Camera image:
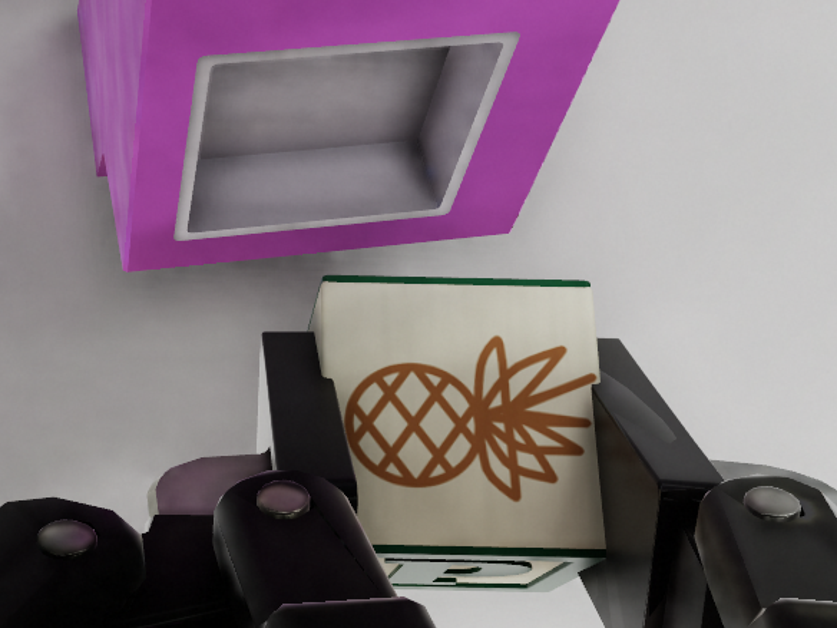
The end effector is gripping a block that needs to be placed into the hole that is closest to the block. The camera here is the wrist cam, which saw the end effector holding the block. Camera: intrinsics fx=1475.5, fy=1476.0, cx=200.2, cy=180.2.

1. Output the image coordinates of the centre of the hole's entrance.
[335, 143]
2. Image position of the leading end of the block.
[435, 316]
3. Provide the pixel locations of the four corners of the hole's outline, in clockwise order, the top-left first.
[211, 64], [505, 41], [439, 208], [186, 233]
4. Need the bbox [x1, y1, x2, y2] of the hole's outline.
[186, 41, 505, 233]
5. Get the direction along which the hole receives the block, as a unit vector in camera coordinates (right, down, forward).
[-0.17, -0.81, 0.56]
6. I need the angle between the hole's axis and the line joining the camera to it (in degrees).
56
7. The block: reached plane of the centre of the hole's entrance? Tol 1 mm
no
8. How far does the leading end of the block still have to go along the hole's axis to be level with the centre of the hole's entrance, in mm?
20.3 mm
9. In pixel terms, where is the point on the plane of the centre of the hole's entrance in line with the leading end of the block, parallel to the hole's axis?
[393, 176]
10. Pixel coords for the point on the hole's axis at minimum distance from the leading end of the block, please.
[375, 288]
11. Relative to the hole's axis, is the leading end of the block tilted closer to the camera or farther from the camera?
closer
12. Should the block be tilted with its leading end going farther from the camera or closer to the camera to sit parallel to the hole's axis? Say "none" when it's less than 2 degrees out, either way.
farther
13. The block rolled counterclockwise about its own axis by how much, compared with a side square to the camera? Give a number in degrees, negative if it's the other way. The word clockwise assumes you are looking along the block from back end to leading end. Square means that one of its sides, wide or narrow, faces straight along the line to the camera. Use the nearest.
-10
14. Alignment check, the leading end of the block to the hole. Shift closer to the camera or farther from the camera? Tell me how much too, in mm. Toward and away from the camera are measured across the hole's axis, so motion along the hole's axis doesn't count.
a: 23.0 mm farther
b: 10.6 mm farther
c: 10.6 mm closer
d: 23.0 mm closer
c
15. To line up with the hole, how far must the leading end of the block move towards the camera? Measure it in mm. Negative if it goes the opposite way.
10.6
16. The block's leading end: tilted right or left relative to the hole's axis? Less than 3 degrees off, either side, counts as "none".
right
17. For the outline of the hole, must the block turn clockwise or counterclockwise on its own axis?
clockwise
